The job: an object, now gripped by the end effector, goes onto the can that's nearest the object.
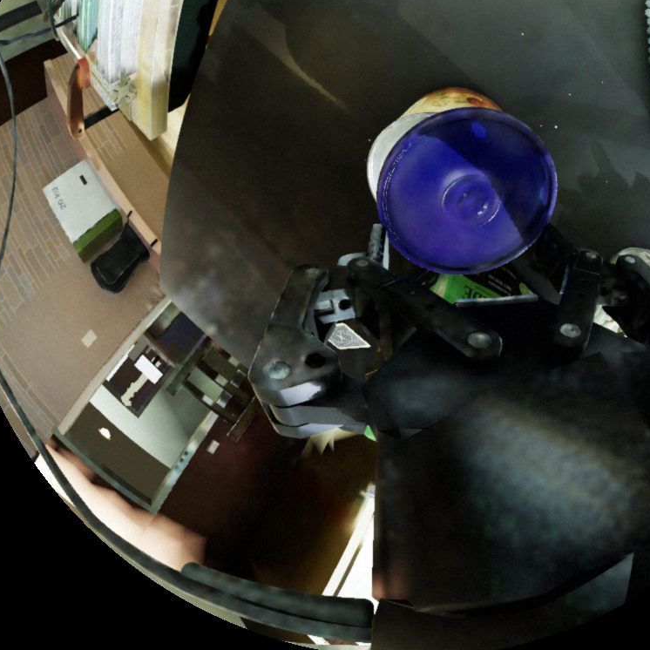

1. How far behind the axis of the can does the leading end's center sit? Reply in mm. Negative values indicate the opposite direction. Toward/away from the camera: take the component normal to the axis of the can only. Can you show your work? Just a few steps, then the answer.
Leading end at (468, 197), can at (436, 186)
Gap along the axis ≈ 19.4 mm
Pushed straight on, it lands at (474, 178)
Its miss has a component of 21.9 px toward the viewer
Scale that way ≈ 1.52 px/mm
Offset = 21.9 / 1.52 = 14.4 mm
Answer: -14.4
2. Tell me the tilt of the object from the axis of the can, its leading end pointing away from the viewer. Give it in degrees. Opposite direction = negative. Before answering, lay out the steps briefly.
Leading end at (468, 197)
10 mm back along its center line: (472, 207)
If it were straight, that would be at (465, 209)
The difference has a component of 3.4 px toward the viewer
At about 1.76 px/mm, that's 3.4 / 1.76 = 1.9 mm
Its rear end leans asin(1.9 / 10) = 11° that way, so its leading end points away from the viewer
Answer: 11
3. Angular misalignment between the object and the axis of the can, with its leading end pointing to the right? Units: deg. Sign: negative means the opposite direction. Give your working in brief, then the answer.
Leading end at (468, 197)
10 mm back along its center line: (472, 207)
If it were straight, that would be at (465, 209)
The difference has a component of 6.2 px to the right
At about 2.15 px/mm, that's 6.2 / 2.15 = 2.9 mm
Its rear end leans asin(2.9 / 10) = 17° that way, so its leading end points to the left
Answer: -17
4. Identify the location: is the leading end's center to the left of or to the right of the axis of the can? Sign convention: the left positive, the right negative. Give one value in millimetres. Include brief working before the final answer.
Leading end at (468, 197), can at (436, 186)
Gap along the axis ≈ 19.4 mm
Pushed straight on, it lands at (474, 178)
Its miss has a component of 33.0 px to the right
Scale that way ≈ 1.81 px/mm
Offset = 33.0 / 1.81 = 18.2 mm
Answer: -18.2
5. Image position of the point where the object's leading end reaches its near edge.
(498, 110)
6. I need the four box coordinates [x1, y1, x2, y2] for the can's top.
[366, 113, 512, 244]
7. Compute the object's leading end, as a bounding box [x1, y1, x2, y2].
[377, 106, 552, 267]
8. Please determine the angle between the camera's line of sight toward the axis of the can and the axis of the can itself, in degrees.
35
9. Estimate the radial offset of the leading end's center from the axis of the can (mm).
23.2
